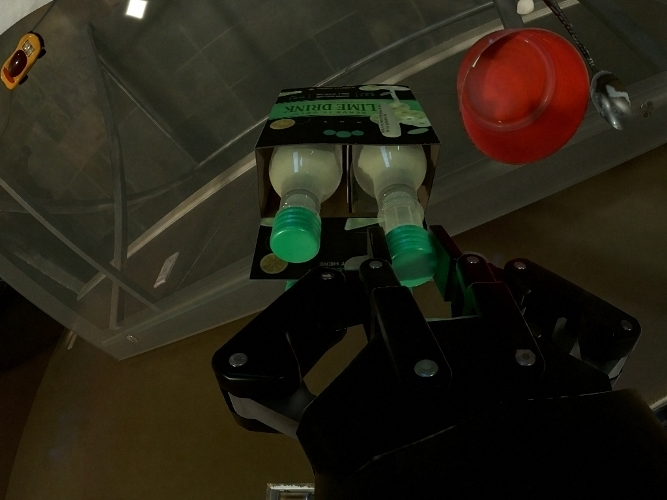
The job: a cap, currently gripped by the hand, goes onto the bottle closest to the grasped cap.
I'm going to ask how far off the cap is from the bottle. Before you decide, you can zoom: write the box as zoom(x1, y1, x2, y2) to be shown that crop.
zoom(350, 220, 450, 320)
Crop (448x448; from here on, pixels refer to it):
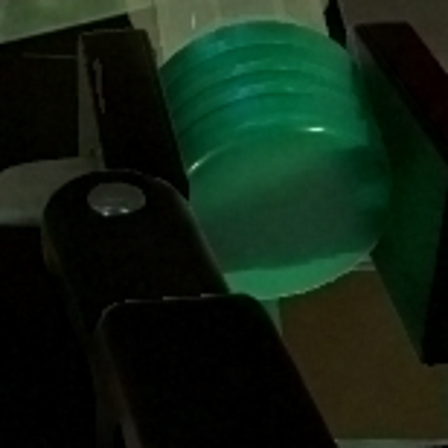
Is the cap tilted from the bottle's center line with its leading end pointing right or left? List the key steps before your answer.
Leading end at (251, 110)
10 mm back along its center line: (266, 170)
If it were straight, that would be at (264, 176)
The difference has a component of 2.9 px right
At about 9.44 px/mm, that's 2.9 / 9.44 = 0.3 mm
Its rear end leans asin(0.3 / 10) = 2° that way, so its leading end points left
Answer: Left
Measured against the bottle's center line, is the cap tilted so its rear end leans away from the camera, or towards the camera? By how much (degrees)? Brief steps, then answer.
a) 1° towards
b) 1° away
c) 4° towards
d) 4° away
If it were straight, the cap would be seen about 45° from end-on
It's seen about 41° from end-on
Its rear end leans 45 - 41 = 4° towards the camera, so its leading end points away from the camera
Answer: c
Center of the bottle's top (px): (247, 79)
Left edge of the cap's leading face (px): (138, 134)
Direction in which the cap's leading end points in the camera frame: [0.01, -0.65, 0.76]
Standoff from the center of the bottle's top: 4.7 mm
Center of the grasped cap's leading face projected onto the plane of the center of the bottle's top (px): (246, 80)
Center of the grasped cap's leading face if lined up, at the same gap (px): (252, 108)
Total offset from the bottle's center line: 0.3 mm
